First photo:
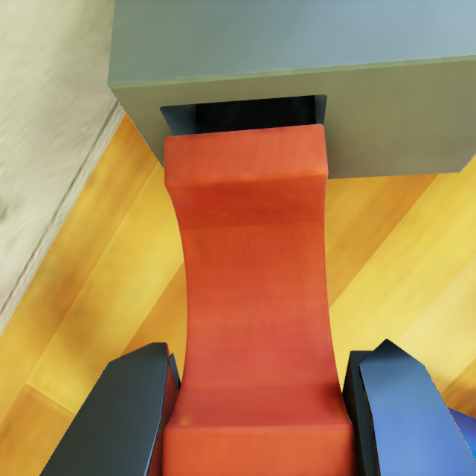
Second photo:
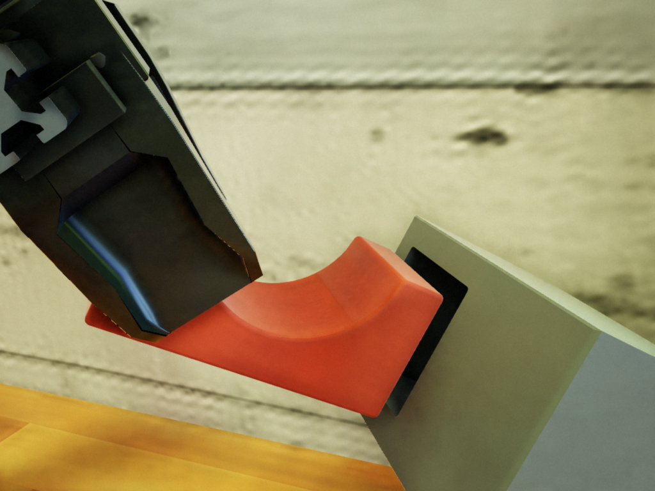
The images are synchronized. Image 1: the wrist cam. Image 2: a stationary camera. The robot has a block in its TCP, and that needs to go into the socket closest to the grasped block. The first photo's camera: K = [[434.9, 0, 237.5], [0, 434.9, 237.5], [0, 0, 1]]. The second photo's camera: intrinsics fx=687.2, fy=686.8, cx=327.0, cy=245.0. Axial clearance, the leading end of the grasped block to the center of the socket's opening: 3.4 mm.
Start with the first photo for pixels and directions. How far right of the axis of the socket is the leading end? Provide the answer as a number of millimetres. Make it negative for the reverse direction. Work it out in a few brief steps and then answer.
Leading end at (248, 161), socket at (249, 141)
Gap along the axis ≈ 3.4 mm
Pushed straight in, it lands at (248, 147)
Its miss has a component of 1.1 px left
Scale that way ≈ 4.65 px/mm
Offset = 1.1 / 4.65 = 0.2 mm
=> -0.2

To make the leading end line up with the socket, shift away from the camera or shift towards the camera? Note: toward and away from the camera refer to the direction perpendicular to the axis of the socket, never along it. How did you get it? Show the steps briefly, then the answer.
The first photo: leading end at (248, 161), socket at (249, 141)
The second photo: leading end at (385, 329), socket at (405, 325)
Let g be the gap along the axis, d the offset away from the first photo's camera, and s the offset to the right in the first photo
s ≈ -0.2 mm
In the first photo it looks 4.3 mm out along the axis: 0.88 g + 0.48 d = 4.3
In the second photo it looks 2.5 mm across the axis (down is positive): 0.95 d + 0.3 s = 2.5
Solving: g = 3.4 mm, d = 2.7 mm
=> towards

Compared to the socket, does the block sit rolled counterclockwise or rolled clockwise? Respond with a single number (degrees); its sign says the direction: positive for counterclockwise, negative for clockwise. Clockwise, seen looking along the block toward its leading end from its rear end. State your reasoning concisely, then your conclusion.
Across its leading end, its midline runs from (180, 167) to (317, 156)
Matched to the socket, that would run from (181, 167) to (317, 155)
So it's rolled about 1° clockwise
=> -1

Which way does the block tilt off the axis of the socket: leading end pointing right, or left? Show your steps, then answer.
Leading end at (248, 161)
50 mm back along its center line: (259, 409)
If it were straight, that would be at (250, 409)
The difference has a component of 9.5 px right
At about 5.42 px/mm, that's 9.5 / 5.42 = 1.8 mm
Its rear end leans asin(1.8 / 50) = 2° that way, so its leading end points left
=> left

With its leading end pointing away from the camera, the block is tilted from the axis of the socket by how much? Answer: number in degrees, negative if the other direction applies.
-1
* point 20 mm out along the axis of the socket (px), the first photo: (250, 231)
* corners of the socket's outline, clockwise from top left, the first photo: (158, 106), (327, 94), (318, 168), (194, 174)
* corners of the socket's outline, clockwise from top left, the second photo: (412, 245), (469, 288), (396, 418), (353, 354)
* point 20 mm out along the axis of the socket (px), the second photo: (327, 291)
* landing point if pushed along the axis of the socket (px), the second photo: (398, 334)
